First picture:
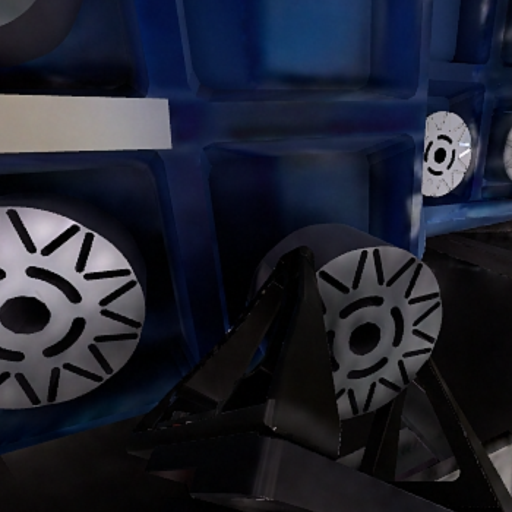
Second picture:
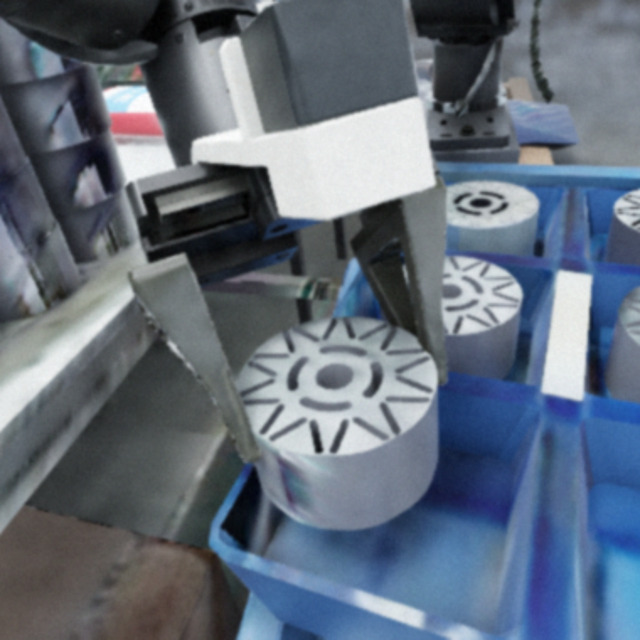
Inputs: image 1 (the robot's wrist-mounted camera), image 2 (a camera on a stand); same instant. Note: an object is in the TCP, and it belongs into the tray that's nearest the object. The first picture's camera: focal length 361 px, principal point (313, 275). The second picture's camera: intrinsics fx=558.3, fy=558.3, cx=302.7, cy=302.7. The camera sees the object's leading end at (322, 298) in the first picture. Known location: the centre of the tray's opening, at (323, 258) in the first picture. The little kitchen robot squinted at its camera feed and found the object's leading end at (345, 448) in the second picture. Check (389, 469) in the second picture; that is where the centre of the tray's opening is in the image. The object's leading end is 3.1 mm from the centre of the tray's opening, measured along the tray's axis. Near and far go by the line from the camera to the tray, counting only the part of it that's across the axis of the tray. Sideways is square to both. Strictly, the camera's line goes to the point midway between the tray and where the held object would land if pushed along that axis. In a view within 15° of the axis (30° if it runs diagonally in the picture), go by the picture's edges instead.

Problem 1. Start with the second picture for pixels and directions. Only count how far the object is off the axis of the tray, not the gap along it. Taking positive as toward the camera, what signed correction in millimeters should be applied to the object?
+9.5 mm
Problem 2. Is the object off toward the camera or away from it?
away
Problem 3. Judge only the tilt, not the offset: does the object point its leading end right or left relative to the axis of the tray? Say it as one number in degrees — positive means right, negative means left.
1
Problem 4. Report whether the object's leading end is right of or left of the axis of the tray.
left
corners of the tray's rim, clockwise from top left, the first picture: (196, 142), (416, 132), (405, 333), (232, 382)
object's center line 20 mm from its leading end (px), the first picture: (341, 316)
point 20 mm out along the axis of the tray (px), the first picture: (342, 271)
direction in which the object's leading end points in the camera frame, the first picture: [-0.39, -0.33, 0.86]
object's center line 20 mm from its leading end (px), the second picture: (340, 414)
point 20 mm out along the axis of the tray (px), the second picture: (387, 435)
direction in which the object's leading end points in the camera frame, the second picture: [0.14, 0.81, 0.56]
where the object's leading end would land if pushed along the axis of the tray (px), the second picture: (346, 453)
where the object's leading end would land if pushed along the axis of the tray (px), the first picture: (319, 296)
